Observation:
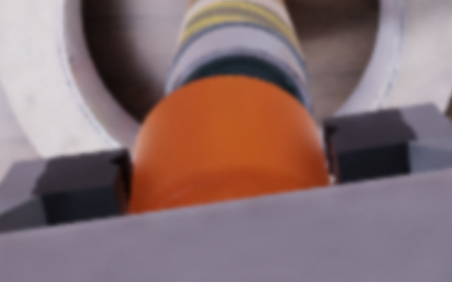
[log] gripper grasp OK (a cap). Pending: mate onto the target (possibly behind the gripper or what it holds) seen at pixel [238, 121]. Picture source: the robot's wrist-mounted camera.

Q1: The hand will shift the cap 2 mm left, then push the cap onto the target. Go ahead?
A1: Not yet. That move goes the wrong way. Tilt the cap's back end 3° left and 12° towards the camera, pivoting on its leading end. Shift the cap 2 mm right. Then slide it straight on.
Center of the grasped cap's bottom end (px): (228, 159)
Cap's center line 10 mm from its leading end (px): (231, 198)
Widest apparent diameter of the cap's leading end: 188 px
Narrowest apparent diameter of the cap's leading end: 160 px
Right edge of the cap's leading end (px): (321, 157)
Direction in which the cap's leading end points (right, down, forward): [-0.08, -0.49, 0.87]
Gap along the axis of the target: 19 mm
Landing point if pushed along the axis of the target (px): (229, 121)
